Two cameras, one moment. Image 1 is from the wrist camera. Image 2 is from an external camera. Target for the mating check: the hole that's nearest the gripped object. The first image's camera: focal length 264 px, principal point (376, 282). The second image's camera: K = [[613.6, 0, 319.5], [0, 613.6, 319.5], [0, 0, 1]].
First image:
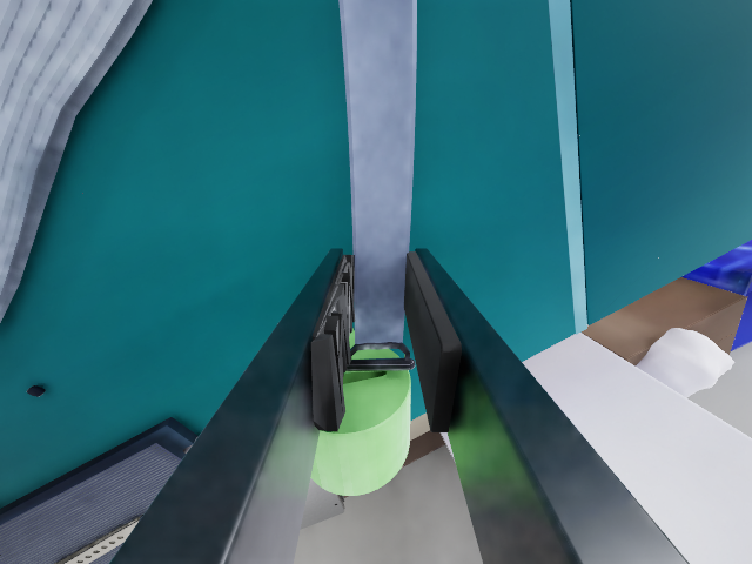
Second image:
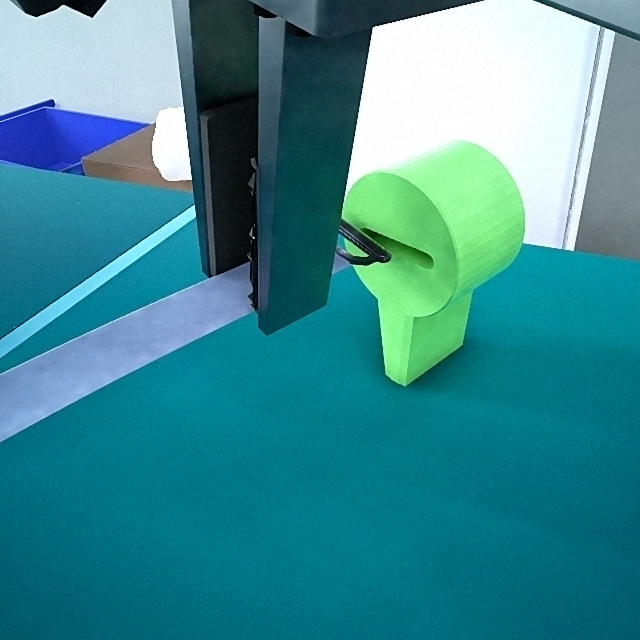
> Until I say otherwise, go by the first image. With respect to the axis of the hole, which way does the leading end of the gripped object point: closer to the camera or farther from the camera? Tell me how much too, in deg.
Closer, 1°

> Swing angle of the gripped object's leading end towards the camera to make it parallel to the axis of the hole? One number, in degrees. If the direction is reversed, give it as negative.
-1

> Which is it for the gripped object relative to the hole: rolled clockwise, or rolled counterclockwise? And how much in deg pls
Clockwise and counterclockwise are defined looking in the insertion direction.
Clockwise, 13°

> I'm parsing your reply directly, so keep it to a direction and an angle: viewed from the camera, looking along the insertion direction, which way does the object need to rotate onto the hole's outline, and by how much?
counterclockwise 13°

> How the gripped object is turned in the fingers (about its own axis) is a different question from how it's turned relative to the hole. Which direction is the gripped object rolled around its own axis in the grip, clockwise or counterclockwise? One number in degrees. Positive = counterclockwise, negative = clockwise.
-1
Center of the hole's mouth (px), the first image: (349, 377)
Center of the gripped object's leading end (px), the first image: (378, 370)
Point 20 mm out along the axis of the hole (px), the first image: (344, 333)
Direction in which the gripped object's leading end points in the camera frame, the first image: [0.04, 0.91, 0.40]
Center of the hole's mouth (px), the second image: (394, 247)
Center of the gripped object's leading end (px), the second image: (361, 233)
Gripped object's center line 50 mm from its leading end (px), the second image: (222, 304)
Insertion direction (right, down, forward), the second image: [0.74, -0.43, 0.52]
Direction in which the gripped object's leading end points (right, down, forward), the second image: [0.74, -0.43, 0.51]
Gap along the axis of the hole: 3.0 mm
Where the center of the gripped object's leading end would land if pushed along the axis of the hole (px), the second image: (368, 230)
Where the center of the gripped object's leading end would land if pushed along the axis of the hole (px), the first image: (378, 376)
